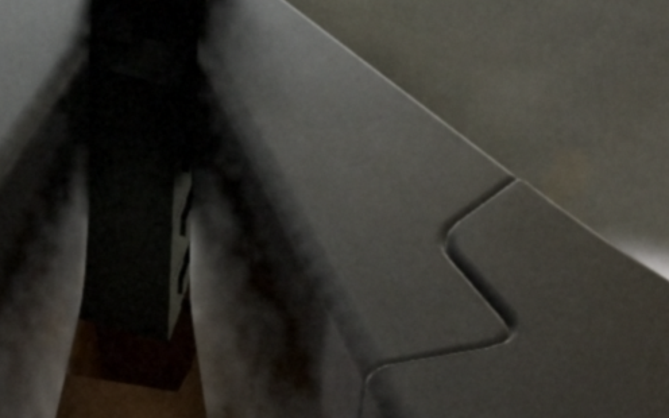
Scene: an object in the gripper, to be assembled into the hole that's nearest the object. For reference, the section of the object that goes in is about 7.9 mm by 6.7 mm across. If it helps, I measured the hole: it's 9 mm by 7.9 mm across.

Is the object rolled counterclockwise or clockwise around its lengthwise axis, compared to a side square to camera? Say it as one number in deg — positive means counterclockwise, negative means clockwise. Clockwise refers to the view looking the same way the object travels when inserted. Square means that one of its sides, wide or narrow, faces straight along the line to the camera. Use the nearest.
-17
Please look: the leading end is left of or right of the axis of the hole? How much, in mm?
right, 0.4 mm
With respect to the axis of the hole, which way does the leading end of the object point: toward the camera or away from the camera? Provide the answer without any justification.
away
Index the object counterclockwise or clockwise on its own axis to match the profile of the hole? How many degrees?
counterclockwise, 4 degrees
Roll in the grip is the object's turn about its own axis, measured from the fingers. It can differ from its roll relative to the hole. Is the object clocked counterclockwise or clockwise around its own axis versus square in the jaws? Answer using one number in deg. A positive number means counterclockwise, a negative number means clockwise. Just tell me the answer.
-16
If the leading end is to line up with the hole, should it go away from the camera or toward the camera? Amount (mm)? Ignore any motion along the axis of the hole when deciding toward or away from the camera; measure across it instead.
toward, 2.3 mm
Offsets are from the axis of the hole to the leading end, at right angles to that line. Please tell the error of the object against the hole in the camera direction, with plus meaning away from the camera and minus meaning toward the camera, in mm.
+2.3 mm
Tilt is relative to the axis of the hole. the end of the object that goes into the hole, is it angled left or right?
left
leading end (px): (134, 293)
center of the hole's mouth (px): (134, 336)
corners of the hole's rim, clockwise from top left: (87, 283), (210, 301), (183, 393), (56, 372)
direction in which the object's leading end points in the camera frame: [-0.02, 0.61, 0.79]
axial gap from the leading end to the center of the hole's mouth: 1.8 mm
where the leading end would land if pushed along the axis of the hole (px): (136, 309)
